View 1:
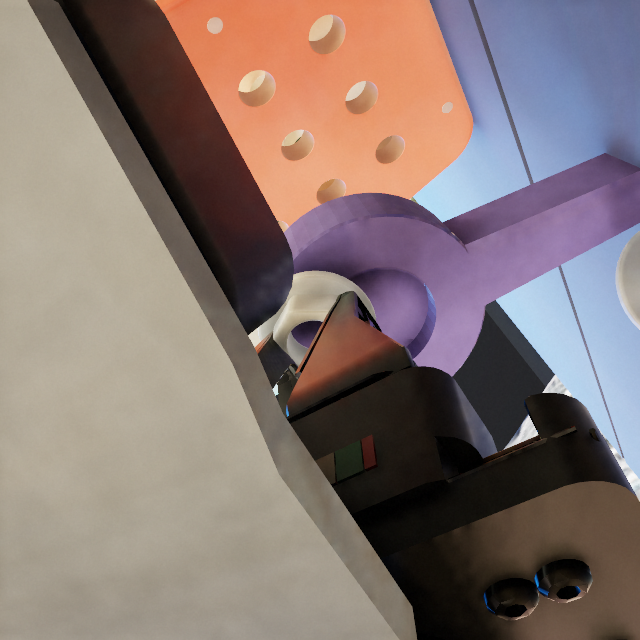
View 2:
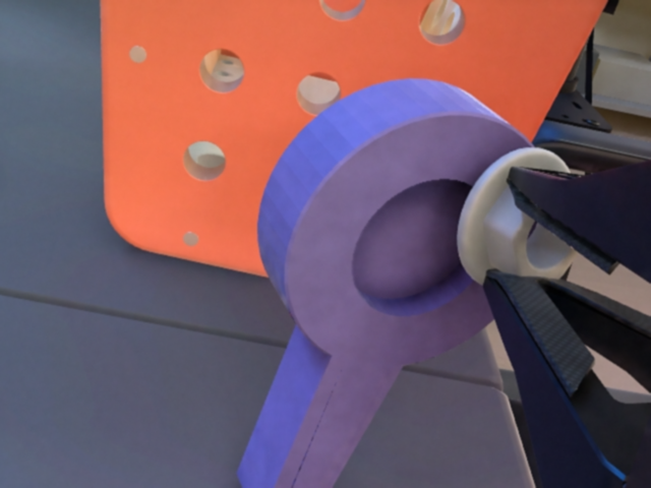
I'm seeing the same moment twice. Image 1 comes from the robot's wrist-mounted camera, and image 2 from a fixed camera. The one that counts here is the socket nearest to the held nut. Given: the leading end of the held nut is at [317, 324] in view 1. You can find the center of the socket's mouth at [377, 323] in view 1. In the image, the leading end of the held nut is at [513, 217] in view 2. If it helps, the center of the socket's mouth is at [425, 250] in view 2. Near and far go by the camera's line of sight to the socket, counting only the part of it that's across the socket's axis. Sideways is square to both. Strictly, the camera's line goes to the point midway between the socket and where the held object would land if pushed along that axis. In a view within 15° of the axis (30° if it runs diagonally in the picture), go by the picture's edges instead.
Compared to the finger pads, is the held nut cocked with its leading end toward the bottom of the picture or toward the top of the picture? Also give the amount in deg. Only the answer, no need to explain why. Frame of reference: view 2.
0 degrees
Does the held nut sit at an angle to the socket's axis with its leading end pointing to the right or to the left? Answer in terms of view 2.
Left
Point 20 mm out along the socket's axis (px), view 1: [395, 359]
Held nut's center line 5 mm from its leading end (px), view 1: [316, 332]
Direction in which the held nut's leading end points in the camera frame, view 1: [0.05, -0.45, 0.89]
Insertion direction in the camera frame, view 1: [-0.17, -0.47, 0.87]
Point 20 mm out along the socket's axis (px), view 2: [467, 298]
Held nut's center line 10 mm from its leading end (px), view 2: [544, 232]
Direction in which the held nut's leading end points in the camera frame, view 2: [-0.52, -0.35, 0.78]
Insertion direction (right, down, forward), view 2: [-0.36, -0.50, 0.78]
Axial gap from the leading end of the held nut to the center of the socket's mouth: 6.8 mm
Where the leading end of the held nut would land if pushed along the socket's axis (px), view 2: [497, 203]
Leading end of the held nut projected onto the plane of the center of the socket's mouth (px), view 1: [313, 313]
